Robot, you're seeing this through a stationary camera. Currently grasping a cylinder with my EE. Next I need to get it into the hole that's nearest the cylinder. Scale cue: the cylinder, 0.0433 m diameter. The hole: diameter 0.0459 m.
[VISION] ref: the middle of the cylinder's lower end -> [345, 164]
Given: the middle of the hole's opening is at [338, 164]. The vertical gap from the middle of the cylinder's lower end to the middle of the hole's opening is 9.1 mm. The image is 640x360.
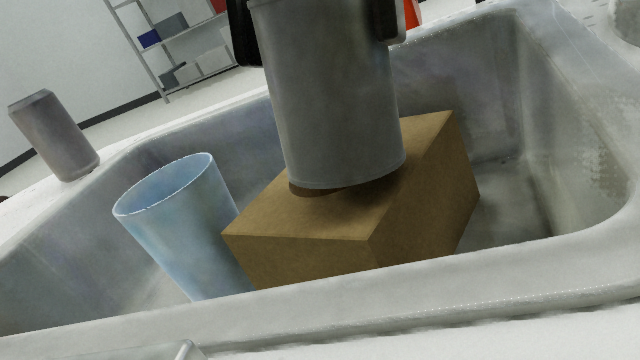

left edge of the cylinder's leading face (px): [287, 177]
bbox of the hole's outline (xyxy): [288, 136, 389, 197]
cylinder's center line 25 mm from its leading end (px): [333, 97]
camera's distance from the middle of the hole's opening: 18.9 cm
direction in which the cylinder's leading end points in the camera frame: [0.20, 0.92, 0.34]
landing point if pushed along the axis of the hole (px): [355, 185]
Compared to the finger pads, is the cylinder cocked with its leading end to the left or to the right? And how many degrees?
0°
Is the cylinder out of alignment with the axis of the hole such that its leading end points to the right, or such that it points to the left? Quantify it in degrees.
left, 13°
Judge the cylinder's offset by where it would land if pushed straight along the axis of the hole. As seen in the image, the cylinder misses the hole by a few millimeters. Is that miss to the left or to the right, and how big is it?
To the right, 2.8 mm
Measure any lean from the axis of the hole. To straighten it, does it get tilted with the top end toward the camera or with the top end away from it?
Top toward
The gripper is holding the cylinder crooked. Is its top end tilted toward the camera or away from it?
away
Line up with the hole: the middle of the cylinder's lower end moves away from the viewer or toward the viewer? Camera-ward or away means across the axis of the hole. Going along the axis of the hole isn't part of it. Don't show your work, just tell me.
away
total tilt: 14°
